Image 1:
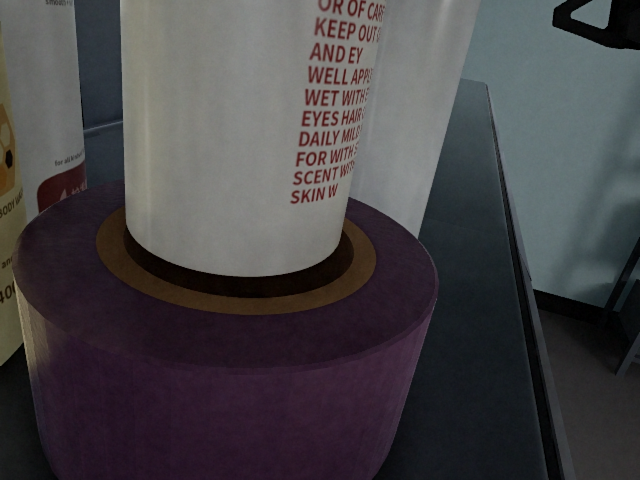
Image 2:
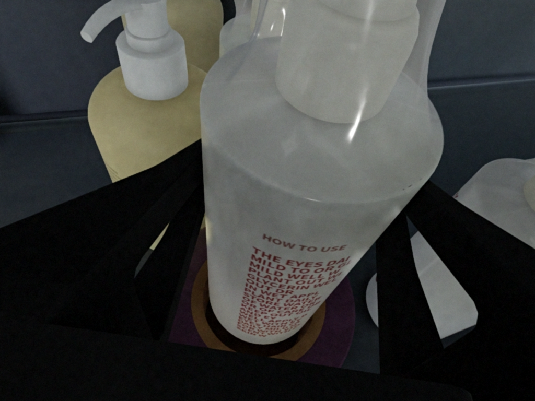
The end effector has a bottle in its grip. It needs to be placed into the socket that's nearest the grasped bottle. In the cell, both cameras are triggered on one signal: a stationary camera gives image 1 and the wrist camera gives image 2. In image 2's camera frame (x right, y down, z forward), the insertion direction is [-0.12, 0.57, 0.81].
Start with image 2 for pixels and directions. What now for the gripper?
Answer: Move the bottle 4 mm to the near side. Then guide it straight in.
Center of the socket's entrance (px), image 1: [244, 235]
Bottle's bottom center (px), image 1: [237, 225]
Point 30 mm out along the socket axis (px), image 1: [253, 129]
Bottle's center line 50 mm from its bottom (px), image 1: [254, 37]
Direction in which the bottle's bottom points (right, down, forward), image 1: [-0.16, 0.89, 0.43]
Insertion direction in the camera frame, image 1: [-0.15, 0.89, 0.43]
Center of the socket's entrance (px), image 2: [259, 296]
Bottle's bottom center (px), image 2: [262, 289]
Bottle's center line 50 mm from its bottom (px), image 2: [275, 250]
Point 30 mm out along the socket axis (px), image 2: [266, 275]
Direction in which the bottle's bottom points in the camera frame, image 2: [-0.13, 0.56, 0.82]
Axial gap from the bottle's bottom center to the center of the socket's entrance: 1 mm
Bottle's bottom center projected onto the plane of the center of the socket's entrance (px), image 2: [261, 290]
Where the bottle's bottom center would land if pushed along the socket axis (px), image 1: [237, 229]
